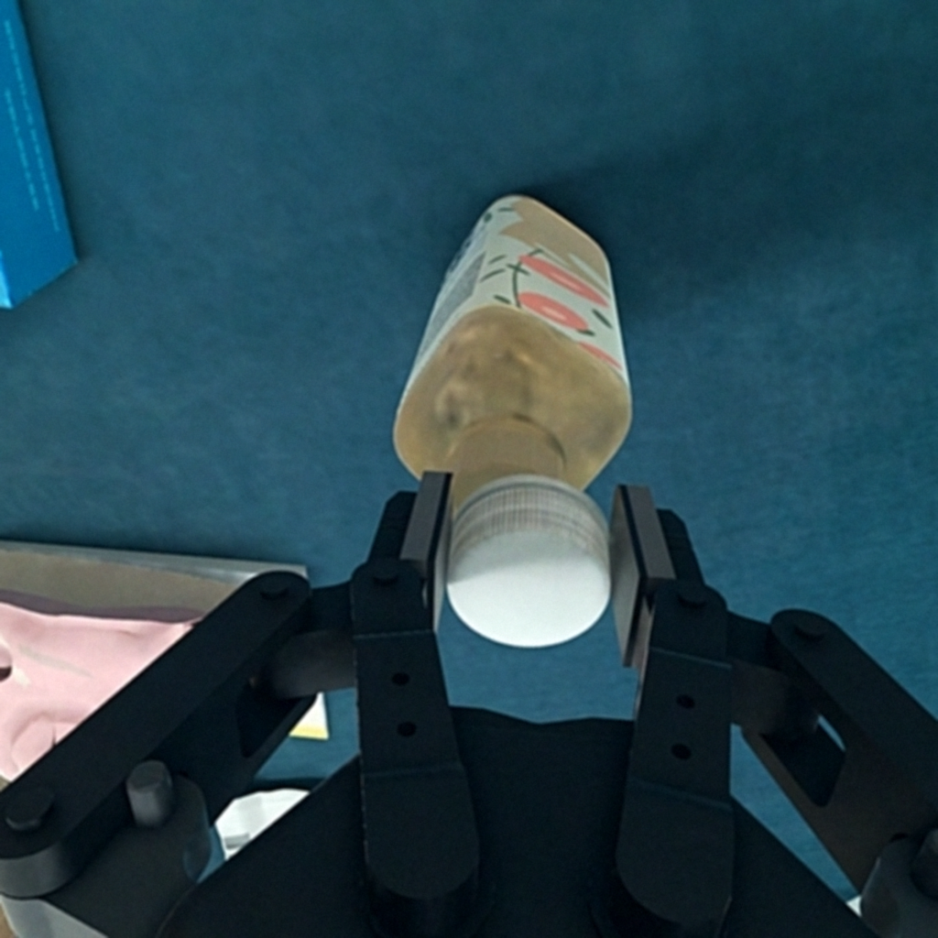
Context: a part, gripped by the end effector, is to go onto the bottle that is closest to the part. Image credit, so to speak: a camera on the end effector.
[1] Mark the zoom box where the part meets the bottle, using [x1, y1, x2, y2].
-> [330, 290, 670, 630]
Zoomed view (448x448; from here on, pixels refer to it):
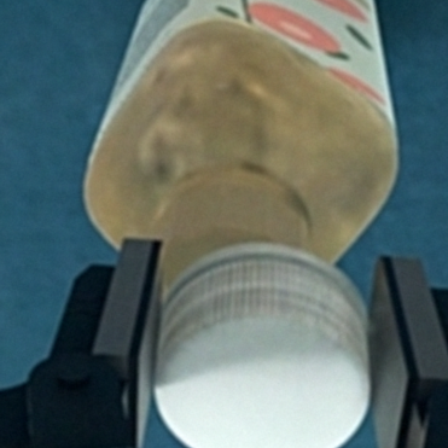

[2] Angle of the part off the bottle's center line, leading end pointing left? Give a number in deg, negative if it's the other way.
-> 1

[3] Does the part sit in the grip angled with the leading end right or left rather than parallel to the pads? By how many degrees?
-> 0 deg

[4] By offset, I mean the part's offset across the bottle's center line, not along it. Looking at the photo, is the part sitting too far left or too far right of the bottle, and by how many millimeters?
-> Too far right, 7.1 mm

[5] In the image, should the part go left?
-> Yes

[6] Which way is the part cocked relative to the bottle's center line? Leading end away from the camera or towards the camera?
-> Towards

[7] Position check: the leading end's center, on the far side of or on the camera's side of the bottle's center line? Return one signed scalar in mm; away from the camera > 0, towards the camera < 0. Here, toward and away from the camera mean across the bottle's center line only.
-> 3.1
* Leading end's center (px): (262, 326)
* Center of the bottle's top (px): (225, 300)
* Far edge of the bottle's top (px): (221, 368)
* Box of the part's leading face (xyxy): [158, 241, 367, 402]
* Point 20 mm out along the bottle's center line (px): (218, 371)
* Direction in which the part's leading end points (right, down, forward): [0.07, -0.57, 0.82]
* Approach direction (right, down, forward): [0.09, -0.54, 0.84]
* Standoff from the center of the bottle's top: 2.9 mm
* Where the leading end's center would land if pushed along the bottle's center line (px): (262, 316)
